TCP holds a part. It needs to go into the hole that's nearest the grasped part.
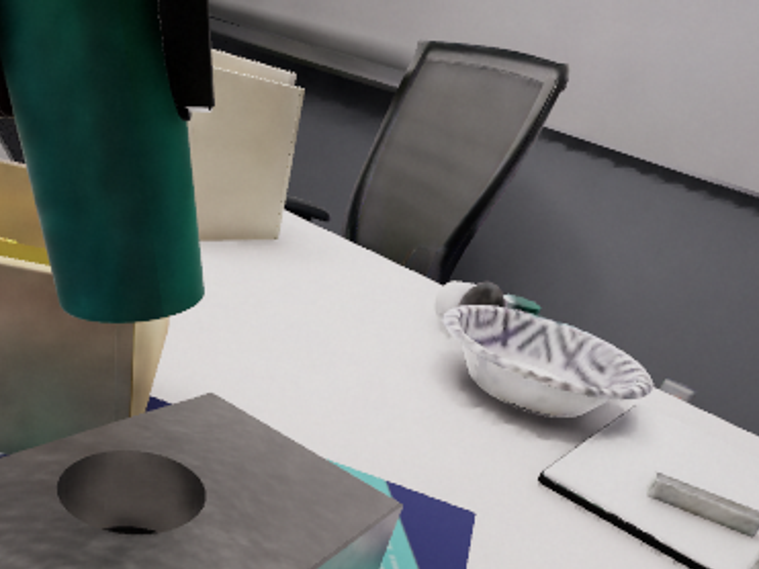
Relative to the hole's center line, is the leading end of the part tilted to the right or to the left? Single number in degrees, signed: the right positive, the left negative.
13
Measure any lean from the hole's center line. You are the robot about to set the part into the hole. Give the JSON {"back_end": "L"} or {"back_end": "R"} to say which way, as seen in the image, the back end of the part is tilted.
{"back_end": "L"}
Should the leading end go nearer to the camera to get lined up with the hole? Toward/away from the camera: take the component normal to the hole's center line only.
yes
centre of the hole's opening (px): (134, 488)
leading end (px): (134, 298)
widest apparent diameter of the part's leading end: 145 px
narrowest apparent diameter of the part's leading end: 46 px
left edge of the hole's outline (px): (57, 483)
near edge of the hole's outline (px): (131, 534)
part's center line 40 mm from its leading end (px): (95, 72)
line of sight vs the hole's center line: 54 degrees
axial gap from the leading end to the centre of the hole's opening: 37 mm
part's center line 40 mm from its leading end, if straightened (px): (149, 79)
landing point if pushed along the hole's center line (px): (124, 447)
